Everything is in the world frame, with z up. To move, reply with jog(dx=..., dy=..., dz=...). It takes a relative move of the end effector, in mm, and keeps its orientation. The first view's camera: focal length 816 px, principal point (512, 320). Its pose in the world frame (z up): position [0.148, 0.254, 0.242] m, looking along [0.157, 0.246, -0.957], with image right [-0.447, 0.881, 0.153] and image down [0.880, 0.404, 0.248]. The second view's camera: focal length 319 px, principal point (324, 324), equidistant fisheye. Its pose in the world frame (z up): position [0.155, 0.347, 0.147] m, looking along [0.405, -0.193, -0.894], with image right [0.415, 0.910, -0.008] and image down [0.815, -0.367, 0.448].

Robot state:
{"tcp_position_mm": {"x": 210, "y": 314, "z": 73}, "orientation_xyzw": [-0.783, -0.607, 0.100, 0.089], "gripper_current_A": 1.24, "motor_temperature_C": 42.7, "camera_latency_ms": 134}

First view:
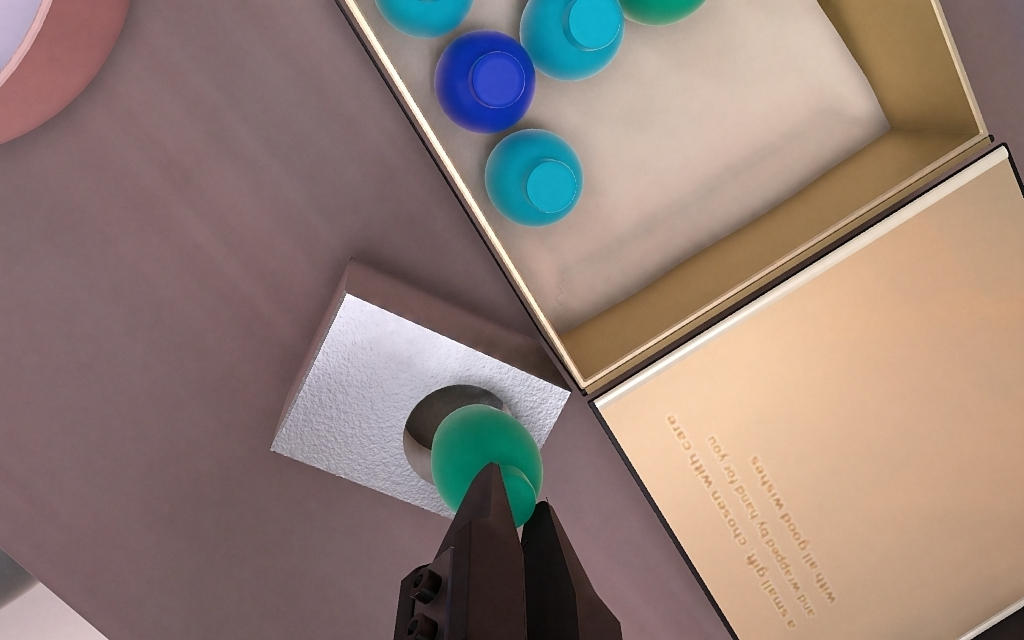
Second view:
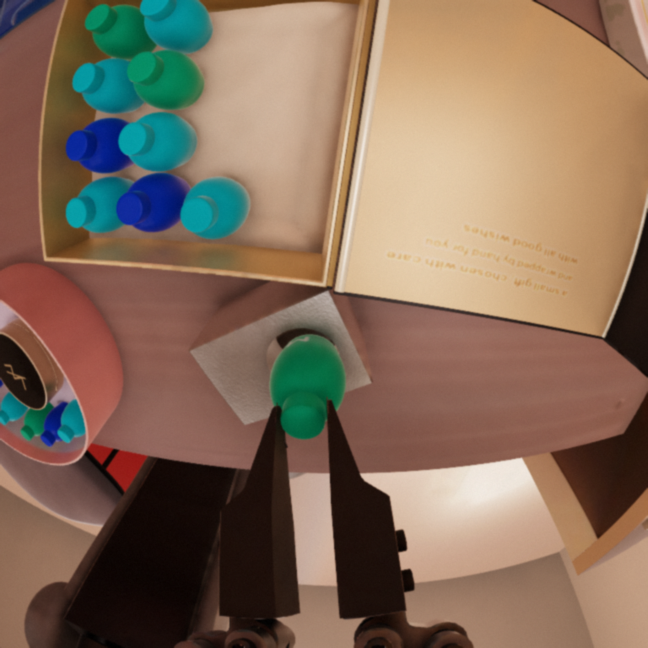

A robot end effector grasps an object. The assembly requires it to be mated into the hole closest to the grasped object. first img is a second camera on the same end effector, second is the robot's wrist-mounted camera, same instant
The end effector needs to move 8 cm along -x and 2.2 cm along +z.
jog(dx=-80, dy=0, dz=22)
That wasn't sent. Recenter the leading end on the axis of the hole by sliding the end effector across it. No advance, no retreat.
jog(dx=1, dy=-4, dz=0)
